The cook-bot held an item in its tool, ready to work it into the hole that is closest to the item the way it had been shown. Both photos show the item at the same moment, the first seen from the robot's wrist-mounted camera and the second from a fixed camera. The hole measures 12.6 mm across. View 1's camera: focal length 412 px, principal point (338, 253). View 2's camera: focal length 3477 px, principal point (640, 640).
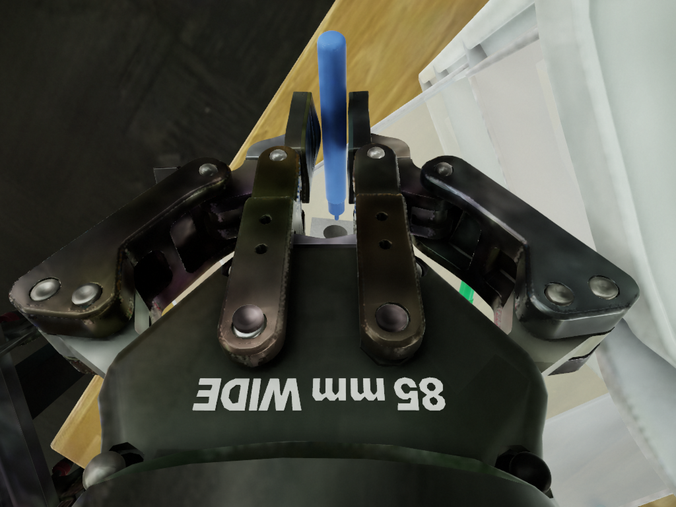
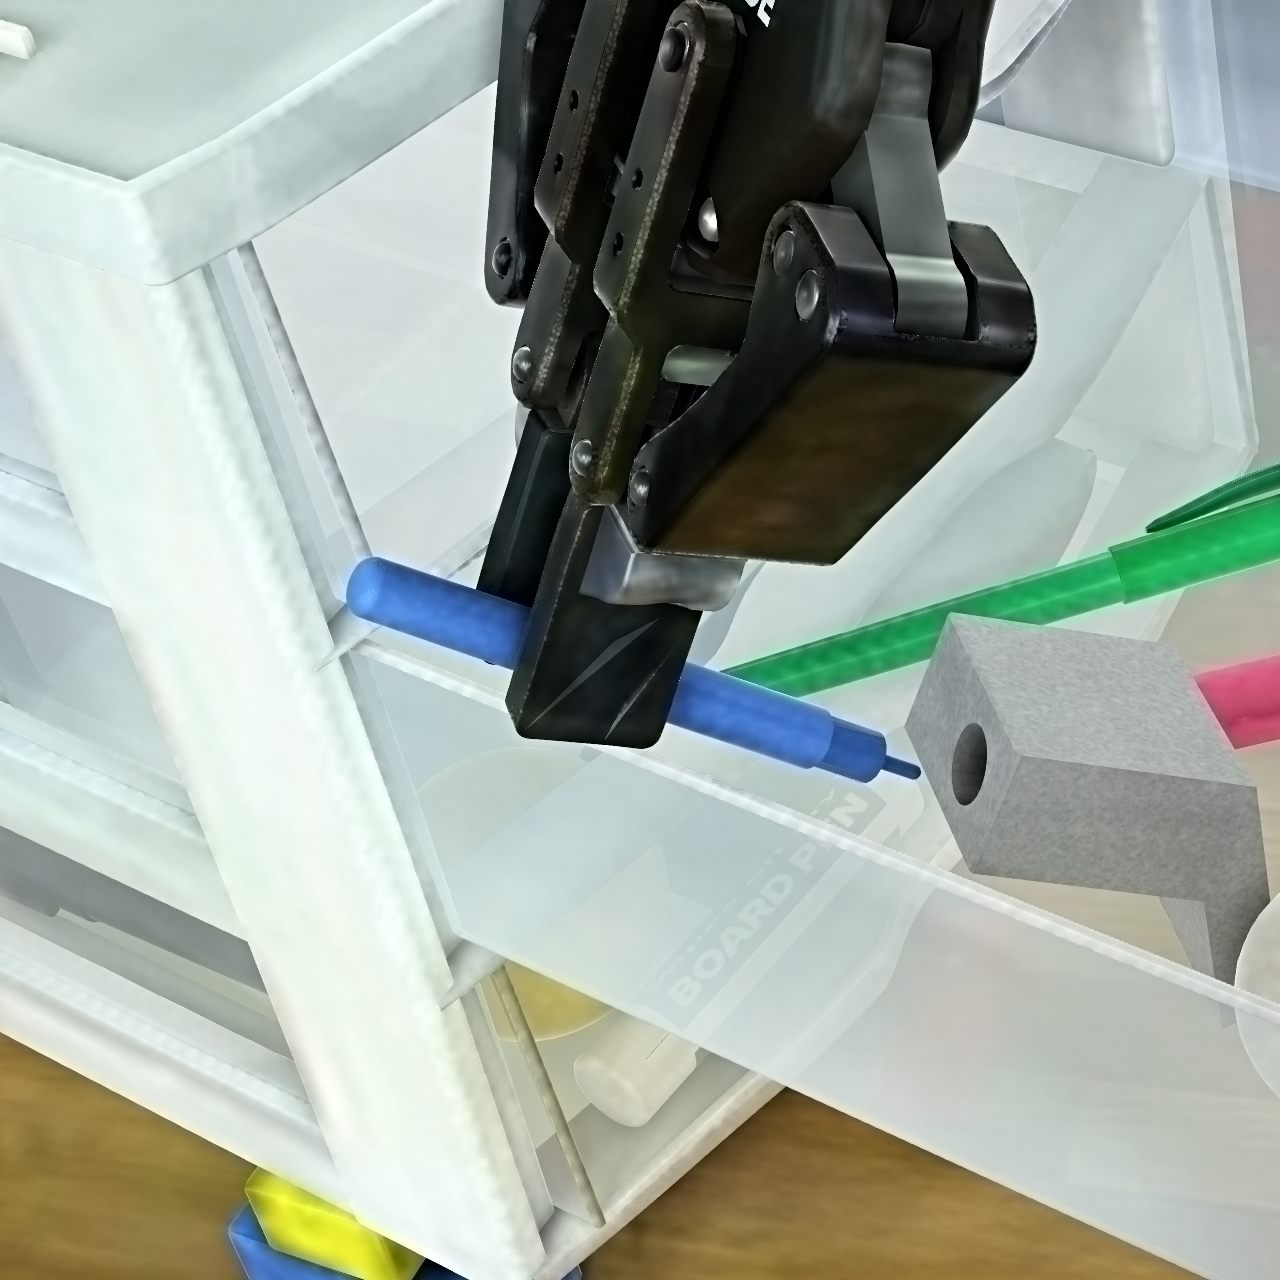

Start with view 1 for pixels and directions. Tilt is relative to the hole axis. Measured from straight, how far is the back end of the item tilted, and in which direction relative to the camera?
15°, toward the camera

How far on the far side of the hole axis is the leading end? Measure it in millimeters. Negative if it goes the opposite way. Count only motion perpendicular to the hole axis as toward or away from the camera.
2.8

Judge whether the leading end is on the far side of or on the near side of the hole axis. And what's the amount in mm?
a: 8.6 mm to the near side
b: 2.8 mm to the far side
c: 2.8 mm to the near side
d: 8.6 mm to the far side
b

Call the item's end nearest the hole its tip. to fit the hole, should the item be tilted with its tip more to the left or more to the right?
left

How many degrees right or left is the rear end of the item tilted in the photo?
5° left.

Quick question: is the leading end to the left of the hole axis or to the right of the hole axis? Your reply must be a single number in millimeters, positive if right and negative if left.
-0.3
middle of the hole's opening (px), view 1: (335, 233)
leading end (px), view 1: (336, 219)
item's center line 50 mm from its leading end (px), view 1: (334, 151)
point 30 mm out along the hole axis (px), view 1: (341, 187)
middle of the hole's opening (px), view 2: (969, 764)
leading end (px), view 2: (919, 774)
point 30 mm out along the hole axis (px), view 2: (784, 739)
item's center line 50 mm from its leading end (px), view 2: (648, 682)
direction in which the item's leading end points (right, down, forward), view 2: [0.82, 0.28, 0.51]
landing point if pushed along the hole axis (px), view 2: (963, 779)
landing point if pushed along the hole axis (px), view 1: (335, 229)
